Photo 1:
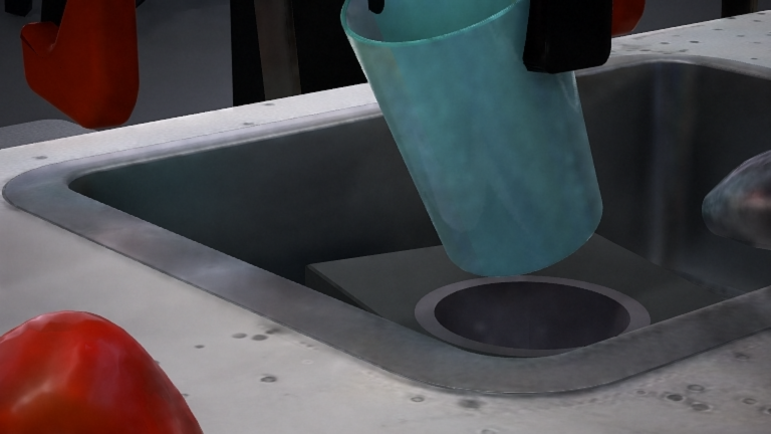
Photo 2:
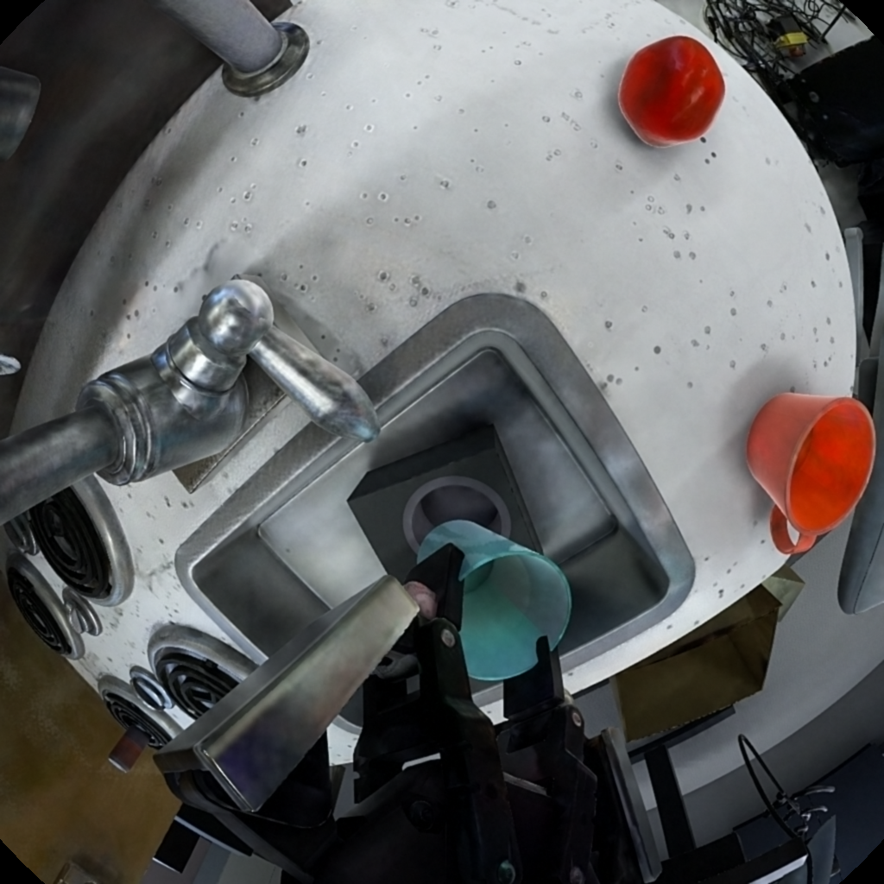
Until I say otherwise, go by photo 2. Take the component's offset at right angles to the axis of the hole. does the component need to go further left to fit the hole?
yes
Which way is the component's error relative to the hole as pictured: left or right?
Right
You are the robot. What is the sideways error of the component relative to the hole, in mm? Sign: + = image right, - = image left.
+2.2 mm
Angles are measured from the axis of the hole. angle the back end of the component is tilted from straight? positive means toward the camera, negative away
+17.4°
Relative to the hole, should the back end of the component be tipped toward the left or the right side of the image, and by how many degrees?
Toward the left side, 17.7 degrees
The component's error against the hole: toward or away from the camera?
Away
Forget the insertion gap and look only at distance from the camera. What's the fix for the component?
Move it toward the camera.
